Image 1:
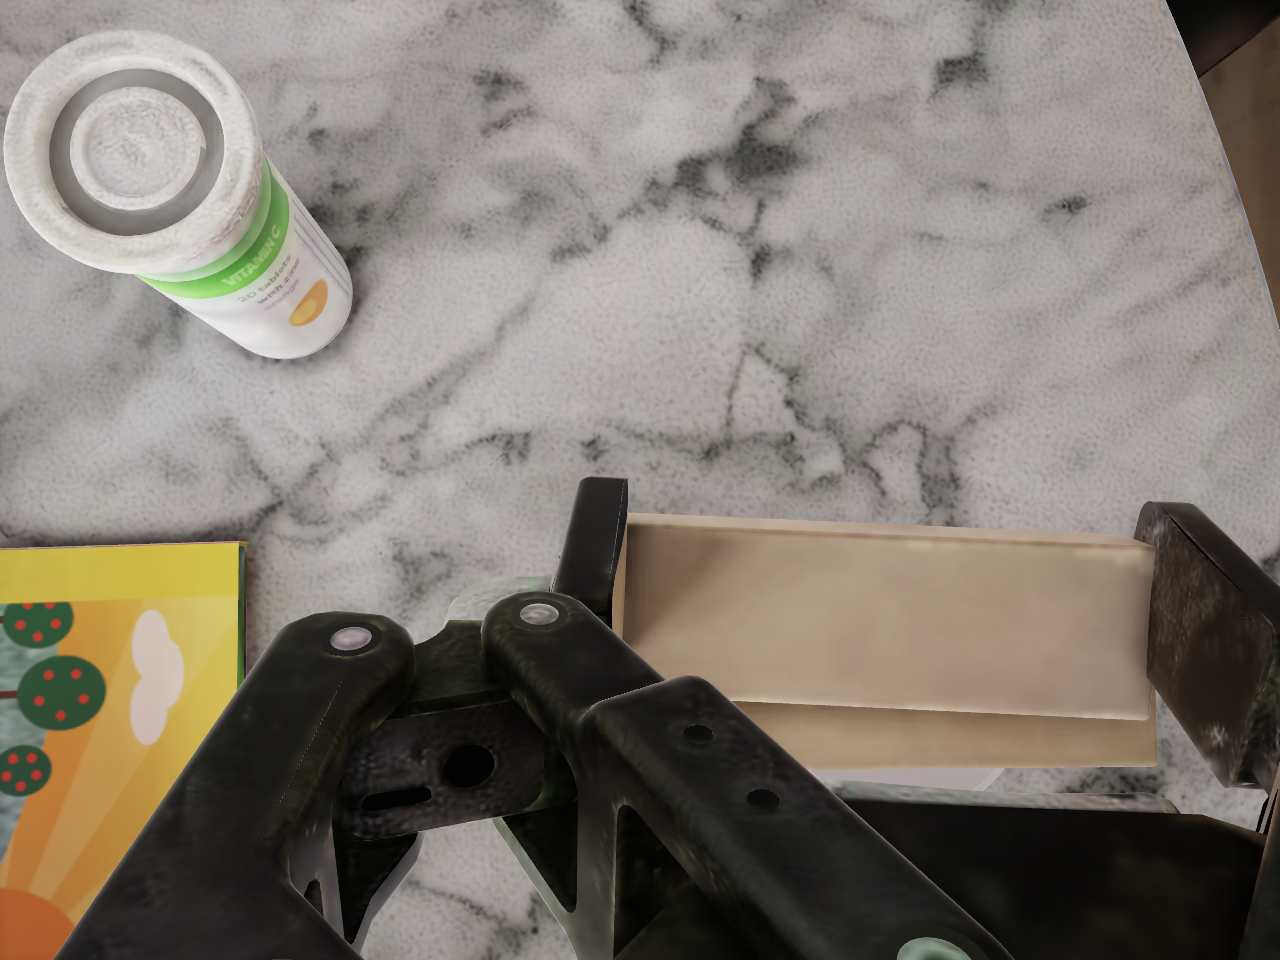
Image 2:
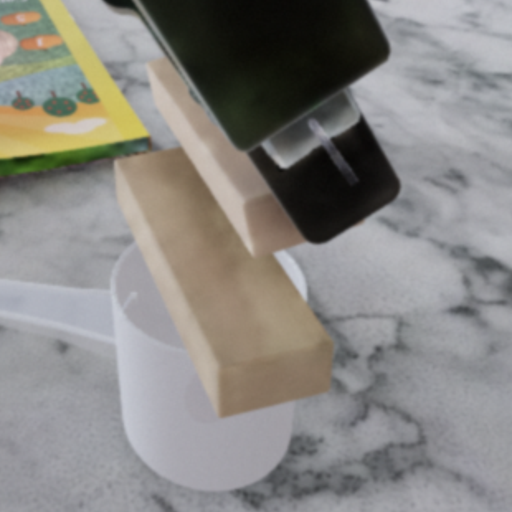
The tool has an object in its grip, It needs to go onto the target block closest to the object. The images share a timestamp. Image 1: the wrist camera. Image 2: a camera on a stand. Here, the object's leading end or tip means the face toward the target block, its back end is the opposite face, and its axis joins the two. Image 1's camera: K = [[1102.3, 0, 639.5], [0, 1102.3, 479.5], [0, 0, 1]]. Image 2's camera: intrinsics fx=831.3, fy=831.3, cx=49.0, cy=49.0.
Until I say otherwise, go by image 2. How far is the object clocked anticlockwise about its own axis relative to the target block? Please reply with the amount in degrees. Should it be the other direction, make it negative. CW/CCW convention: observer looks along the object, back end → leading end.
-1.7
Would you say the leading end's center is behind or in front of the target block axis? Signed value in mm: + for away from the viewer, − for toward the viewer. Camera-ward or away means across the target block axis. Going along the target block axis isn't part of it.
+18
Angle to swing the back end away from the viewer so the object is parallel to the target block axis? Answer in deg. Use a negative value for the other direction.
-1.3
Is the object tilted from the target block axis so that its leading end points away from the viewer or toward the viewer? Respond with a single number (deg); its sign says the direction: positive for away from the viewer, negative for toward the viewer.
-1.3
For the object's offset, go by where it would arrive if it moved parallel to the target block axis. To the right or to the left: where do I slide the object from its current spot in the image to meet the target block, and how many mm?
To the left, 8 mm
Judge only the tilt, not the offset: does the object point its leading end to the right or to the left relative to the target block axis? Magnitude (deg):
Right, 10.6°
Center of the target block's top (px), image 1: [931, 692]
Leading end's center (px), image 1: [864, 602]
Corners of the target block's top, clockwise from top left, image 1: [695, 613], [1157, 616], [1162, 770], [695, 772]
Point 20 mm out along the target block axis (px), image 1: [977, 708]
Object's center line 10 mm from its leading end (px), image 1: [877, 616]
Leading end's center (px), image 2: [243, 155]
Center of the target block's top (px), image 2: [206, 235]
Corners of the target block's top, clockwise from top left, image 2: [113, 157], [199, 141], [336, 344], [217, 371]
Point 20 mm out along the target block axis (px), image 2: [207, 164]
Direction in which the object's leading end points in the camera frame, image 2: [0.26, 0.89, 0.39]
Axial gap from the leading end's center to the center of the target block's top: 11 mm
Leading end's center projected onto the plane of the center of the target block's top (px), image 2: [242, 190]
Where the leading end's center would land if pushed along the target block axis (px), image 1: [846, 600]
